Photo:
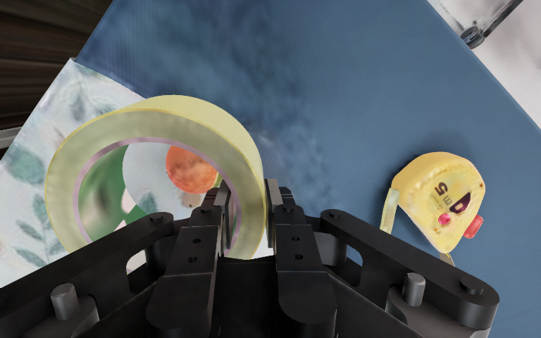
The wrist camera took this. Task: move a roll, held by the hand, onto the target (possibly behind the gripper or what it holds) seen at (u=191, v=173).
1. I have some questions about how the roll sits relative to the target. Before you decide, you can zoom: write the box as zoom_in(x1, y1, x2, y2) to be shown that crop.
zoom_in(20, 10, 310, 300)
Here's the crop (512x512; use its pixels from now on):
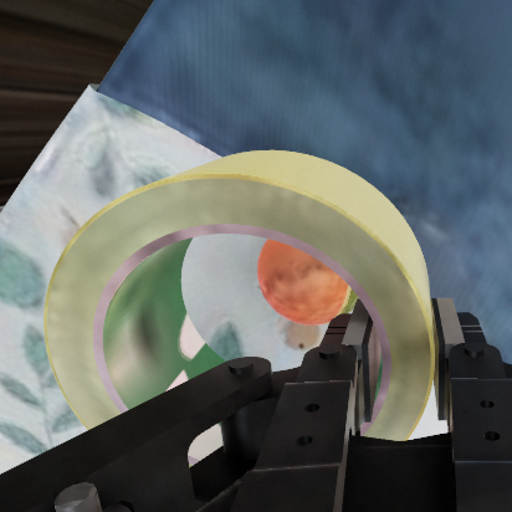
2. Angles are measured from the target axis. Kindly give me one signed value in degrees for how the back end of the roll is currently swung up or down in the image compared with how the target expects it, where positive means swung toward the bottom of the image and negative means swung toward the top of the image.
+4°
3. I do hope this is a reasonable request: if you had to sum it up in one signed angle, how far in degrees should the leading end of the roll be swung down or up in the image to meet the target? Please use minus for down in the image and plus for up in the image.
-4°
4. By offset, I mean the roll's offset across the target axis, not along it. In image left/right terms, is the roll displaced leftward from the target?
Yes
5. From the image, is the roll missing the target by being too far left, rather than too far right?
Yes
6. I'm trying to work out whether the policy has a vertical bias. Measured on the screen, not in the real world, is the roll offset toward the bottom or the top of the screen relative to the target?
Top
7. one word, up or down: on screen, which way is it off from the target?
up
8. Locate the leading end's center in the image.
(287, 296)
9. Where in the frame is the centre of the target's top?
(303, 287)
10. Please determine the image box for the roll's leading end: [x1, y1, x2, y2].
[137, 149, 429, 414]
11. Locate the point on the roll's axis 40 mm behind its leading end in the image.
(254, 350)
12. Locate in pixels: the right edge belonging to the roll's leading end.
(429, 293)
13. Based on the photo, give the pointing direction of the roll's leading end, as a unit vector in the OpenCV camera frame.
[-0.06, -0.37, 0.93]
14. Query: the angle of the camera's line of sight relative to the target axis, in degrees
22 degrees
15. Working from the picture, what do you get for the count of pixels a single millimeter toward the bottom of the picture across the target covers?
2.3
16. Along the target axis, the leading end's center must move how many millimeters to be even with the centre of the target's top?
19.9 mm
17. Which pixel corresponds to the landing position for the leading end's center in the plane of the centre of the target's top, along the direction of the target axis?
(299, 279)
